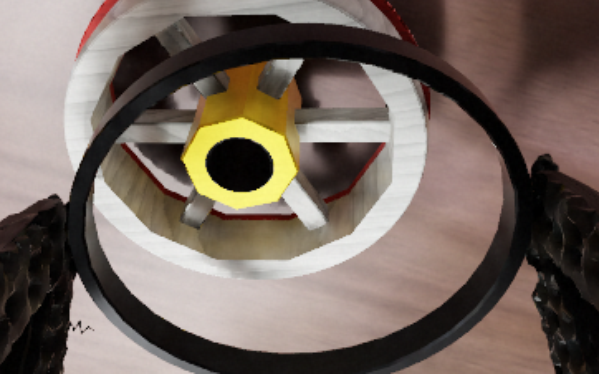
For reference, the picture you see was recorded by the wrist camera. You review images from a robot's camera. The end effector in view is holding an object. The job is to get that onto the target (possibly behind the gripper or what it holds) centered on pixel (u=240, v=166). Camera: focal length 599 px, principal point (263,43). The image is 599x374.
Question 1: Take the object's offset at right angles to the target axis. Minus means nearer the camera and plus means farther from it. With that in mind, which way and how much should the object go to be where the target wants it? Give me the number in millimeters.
-4.3 mm

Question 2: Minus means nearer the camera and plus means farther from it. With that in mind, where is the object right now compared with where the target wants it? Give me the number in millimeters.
+4.3 mm

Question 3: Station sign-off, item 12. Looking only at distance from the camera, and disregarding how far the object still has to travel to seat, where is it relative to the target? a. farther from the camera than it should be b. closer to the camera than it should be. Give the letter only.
a

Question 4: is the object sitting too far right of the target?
yes

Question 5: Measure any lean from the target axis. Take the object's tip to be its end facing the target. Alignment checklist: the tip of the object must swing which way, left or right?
right

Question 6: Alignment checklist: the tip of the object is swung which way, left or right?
left

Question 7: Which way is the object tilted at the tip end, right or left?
Left
